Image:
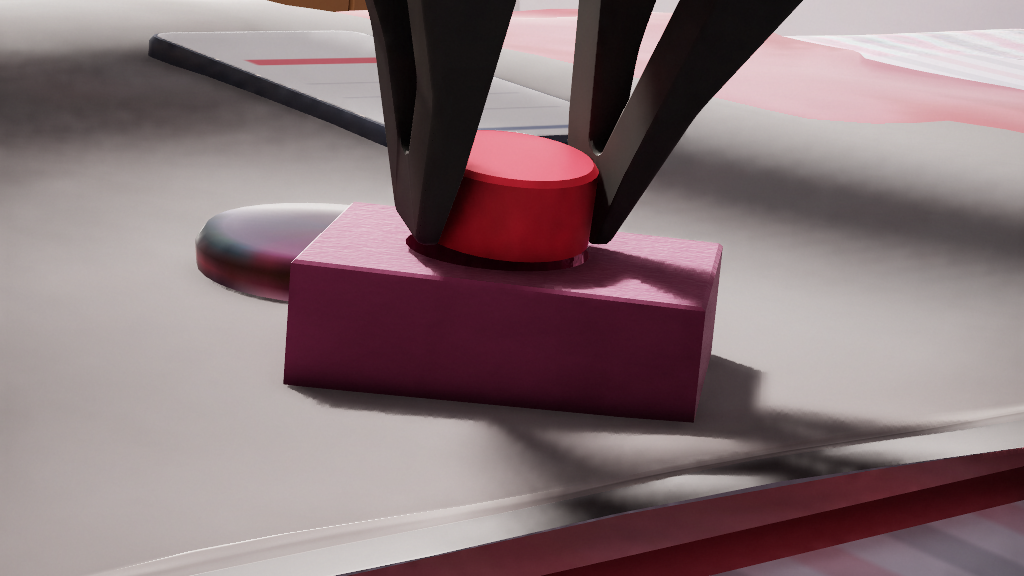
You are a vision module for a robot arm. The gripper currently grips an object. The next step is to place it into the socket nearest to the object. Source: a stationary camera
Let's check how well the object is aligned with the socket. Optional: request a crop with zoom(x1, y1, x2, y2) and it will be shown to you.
zoom(350, 90, 660, 400)
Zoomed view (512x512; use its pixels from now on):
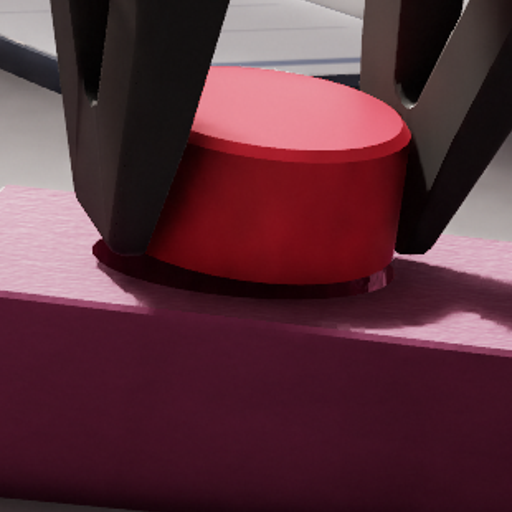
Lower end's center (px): (251, 234)
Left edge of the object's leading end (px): (109, 216)
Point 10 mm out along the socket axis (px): (251, 167)
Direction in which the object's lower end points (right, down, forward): [-0.13, 0.93, 0.34]
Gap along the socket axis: 3 mm
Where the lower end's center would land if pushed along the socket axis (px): (249, 264)
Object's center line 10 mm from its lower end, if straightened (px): (259, 141)
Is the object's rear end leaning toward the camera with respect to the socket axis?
Yes
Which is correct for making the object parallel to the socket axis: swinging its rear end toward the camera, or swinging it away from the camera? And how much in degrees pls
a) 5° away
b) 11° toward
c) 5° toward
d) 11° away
a
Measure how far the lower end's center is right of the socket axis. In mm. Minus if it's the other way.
+1
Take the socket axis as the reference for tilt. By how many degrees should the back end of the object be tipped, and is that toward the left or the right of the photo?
3°, toward the left.
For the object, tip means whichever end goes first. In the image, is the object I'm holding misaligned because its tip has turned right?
No
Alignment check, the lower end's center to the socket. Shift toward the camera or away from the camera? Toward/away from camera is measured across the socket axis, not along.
Away
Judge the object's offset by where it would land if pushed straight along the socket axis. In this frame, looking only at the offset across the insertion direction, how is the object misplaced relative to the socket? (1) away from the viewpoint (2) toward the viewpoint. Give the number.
2
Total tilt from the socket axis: 6°
